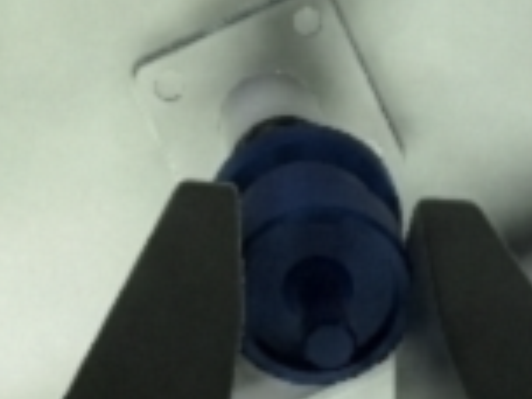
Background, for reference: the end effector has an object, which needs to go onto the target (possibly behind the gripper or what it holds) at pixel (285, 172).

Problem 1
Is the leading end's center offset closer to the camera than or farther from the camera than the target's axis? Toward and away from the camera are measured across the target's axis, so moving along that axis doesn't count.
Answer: farther
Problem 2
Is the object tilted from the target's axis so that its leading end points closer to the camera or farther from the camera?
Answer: closer
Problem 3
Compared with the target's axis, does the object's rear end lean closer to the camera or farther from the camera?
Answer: farther
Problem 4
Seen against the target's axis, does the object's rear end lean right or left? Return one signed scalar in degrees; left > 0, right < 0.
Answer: +2
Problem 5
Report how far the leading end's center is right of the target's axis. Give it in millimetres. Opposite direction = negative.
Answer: +0.3
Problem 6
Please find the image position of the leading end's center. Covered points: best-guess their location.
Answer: x=301, y=212
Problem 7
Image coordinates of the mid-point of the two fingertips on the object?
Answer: x=297, y=240
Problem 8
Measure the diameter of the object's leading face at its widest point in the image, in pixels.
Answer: 195 px
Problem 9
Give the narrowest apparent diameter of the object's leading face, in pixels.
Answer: 179 px
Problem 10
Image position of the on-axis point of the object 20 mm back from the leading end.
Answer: x=326, y=334
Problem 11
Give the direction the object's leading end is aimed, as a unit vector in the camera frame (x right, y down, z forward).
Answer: [-0.08, -0.26, 0.96]
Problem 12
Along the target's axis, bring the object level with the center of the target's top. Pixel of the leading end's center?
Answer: x=300, y=206
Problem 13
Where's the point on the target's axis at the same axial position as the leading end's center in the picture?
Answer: x=287, y=177
